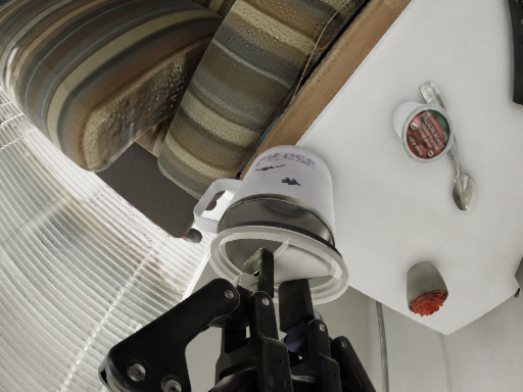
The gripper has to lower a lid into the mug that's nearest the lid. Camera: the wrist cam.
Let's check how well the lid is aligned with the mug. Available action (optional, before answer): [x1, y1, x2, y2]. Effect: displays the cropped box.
[150, 110, 430, 390]
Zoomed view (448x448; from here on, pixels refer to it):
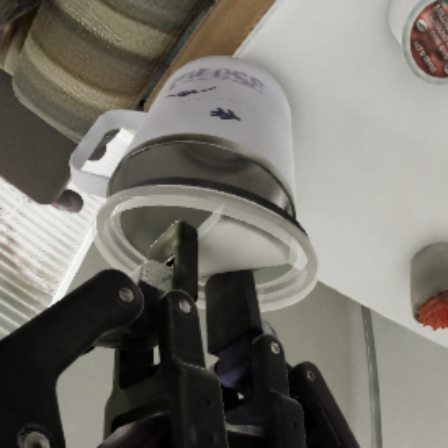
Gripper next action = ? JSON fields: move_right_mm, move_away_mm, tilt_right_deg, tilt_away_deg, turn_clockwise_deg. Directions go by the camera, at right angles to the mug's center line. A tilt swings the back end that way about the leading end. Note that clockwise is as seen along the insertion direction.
{"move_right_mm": -5.9, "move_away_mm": 7.8, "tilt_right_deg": 2, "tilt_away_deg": -10, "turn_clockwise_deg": 0}
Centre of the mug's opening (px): (197, 222)
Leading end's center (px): (206, 245)
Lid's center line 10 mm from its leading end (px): (200, 266)
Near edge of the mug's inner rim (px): (214, 146)
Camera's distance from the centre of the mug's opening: 16.8 cm
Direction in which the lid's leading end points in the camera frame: [0.27, -0.67, 0.69]
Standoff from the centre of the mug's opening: 18.6 mm
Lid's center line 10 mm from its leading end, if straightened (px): (201, 264)
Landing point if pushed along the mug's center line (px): (213, 213)
